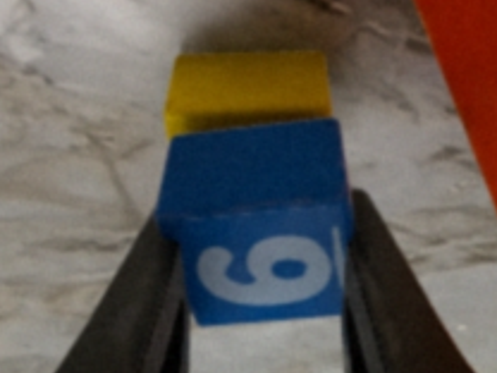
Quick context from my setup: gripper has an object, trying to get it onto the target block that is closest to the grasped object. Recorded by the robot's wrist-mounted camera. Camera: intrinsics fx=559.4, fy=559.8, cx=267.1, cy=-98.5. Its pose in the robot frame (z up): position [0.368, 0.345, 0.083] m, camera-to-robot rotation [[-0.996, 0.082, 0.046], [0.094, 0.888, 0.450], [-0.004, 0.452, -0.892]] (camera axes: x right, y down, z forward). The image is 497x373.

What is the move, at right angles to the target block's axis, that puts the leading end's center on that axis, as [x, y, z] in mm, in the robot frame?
[3.2, 1.3, 0.0]

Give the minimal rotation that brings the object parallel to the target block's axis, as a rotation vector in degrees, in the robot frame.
[-1, -1, 0]

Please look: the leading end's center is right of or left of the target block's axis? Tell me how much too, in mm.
3.0 mm right

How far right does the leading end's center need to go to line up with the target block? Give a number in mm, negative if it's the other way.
-3.0

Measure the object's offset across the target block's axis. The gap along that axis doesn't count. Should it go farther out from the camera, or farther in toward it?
Farther out from the camera, 1.7 mm.

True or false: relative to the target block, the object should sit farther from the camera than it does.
True

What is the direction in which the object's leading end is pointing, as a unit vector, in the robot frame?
[-0.01, 0.03, -1.00]

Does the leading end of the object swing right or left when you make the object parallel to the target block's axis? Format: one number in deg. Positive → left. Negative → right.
1

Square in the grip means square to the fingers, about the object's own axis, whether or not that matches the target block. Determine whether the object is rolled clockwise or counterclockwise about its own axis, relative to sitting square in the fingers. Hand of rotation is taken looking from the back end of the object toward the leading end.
counterclockwise

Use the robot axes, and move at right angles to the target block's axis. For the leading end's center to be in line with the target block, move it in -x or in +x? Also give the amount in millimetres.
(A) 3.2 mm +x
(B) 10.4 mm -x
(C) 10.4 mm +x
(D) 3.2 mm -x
A

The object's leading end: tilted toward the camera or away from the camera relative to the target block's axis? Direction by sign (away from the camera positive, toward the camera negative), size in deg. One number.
1

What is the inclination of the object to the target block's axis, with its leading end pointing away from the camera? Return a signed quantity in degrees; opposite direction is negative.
1

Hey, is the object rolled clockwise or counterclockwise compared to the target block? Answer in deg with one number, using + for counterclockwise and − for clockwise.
8

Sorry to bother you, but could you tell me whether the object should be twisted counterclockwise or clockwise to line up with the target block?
Clockwise

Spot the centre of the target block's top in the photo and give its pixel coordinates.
[250, 169]

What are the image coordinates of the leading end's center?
[267, 180]

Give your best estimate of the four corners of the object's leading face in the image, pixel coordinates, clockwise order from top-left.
[168, 131], [338, 112], [357, 225], [206, 240]

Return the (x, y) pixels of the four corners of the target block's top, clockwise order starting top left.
[160, 114], [332, 110], [329, 218], [178, 221]

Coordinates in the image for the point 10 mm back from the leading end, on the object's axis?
[266, 237]

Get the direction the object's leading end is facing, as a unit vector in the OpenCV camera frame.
[0.02, -0.43, 0.90]

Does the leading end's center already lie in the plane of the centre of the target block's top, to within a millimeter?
no

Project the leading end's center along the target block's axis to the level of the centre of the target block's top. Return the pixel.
[267, 163]

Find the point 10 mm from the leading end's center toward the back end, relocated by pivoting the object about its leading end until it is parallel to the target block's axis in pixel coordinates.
[267, 238]
